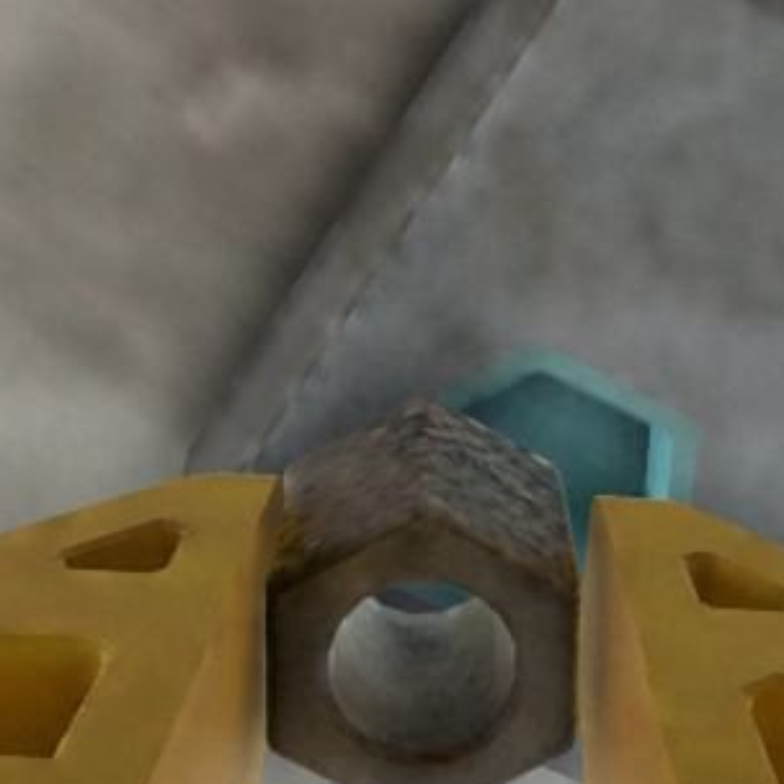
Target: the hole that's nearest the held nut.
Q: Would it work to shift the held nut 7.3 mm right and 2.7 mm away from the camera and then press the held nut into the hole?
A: Not yet. Swing the held nut's rear end 10 degrees away from the camera, pivoting on its leading end. Then make that move, and push it straight in.
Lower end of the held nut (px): [422, 541]
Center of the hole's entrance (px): [532, 500]
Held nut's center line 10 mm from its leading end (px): [423, 630]
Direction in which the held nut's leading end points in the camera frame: [-0.03, -0.20, 0.98]
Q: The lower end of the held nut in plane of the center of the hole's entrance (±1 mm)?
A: No
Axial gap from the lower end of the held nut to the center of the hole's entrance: 7.0 mm
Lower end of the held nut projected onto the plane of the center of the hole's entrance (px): [421, 473]
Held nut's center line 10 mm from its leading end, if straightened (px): [422, 656]
